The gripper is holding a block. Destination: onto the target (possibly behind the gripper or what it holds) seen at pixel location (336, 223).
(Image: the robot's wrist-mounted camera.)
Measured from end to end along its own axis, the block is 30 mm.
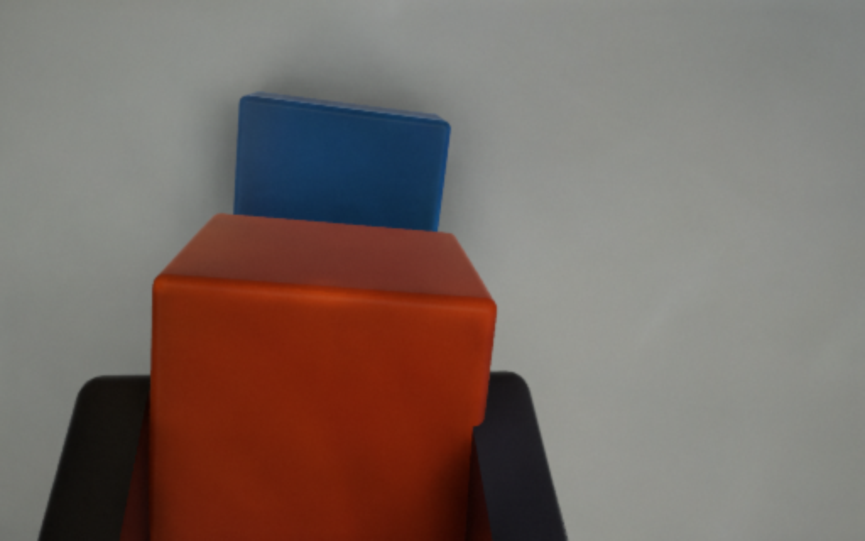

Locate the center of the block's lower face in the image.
x=327, y=339
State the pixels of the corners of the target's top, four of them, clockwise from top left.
x=237, y=95, x=453, y=120, x=426, y=338, x=225, y=321
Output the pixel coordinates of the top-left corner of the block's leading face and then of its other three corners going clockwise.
x=212, y=210, x=457, y=231, x=431, y=454, x=202, y=442
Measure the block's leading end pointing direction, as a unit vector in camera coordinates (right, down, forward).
[-0.10, -0.25, 0.96]
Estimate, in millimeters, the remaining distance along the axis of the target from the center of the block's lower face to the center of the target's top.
Can't tell exactly from nearly end-on: about 16 to 29 mm. A side view would help.
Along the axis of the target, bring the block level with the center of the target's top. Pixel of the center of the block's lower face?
x=333, y=290
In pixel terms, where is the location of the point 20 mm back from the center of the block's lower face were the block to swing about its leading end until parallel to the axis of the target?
x=319, y=410
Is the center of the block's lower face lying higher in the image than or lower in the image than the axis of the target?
Lower
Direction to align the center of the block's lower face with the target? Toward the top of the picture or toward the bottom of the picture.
Up
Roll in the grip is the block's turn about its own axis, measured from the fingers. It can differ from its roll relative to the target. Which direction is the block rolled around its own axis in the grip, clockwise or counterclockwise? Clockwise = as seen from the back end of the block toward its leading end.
Clockwise
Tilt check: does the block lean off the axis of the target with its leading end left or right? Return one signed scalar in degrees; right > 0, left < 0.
-1
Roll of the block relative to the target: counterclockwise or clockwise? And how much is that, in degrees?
1 degree counterclockwise
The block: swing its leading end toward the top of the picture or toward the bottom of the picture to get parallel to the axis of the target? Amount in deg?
1 degree up
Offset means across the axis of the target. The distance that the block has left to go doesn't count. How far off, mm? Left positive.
0.9 mm
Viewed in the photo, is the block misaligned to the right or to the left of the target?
Left
